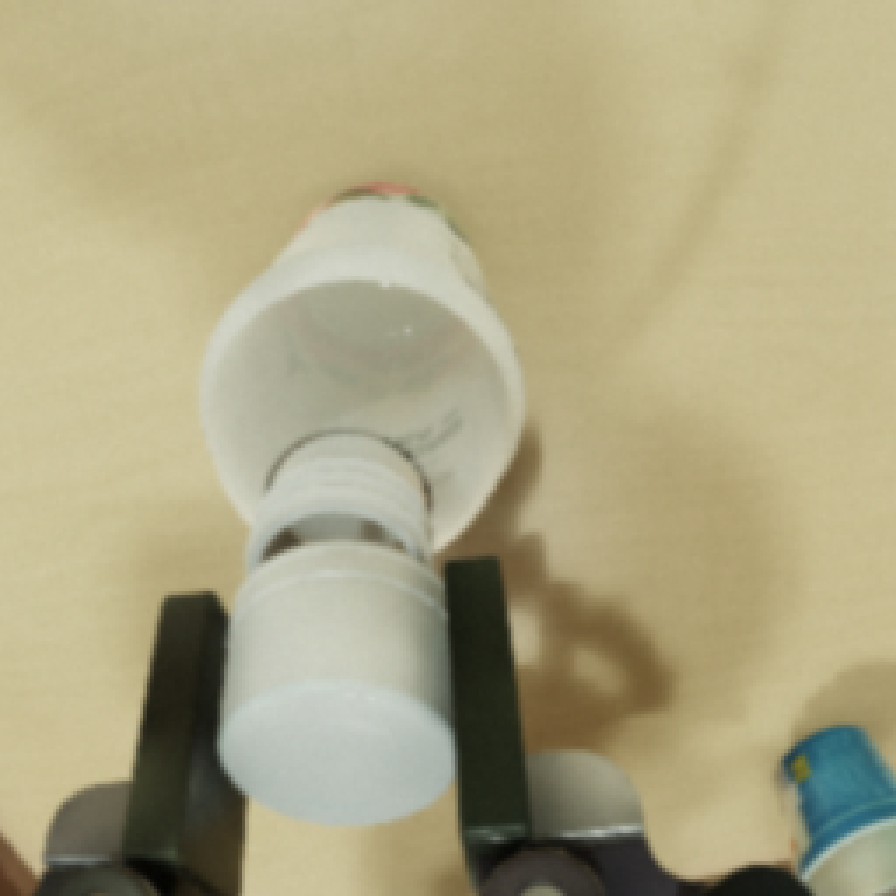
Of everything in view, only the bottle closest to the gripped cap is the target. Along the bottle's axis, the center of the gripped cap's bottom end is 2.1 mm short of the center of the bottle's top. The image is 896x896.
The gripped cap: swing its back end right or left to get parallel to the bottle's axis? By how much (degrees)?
1° left
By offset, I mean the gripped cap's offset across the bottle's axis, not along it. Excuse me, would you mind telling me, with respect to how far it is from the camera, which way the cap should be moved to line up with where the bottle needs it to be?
Nearer the camera
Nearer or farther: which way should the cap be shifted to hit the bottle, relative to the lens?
Nearer
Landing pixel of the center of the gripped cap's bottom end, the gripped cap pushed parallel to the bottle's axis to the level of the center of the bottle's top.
(348, 621)
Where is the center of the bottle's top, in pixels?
(336, 581)
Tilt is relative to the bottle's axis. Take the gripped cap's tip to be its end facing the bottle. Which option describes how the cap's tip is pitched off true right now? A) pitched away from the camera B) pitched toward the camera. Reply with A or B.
B
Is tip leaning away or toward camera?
toward
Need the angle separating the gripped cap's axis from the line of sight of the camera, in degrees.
45
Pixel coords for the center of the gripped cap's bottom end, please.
(347, 630)
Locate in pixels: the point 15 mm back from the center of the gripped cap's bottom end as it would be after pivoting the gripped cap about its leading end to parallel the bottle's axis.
(339, 705)
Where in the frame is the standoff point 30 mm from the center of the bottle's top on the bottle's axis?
(316, 741)
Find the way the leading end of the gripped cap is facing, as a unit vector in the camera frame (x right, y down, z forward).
[0.01, -0.67, 0.74]
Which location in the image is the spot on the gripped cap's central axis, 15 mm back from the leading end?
(341, 713)
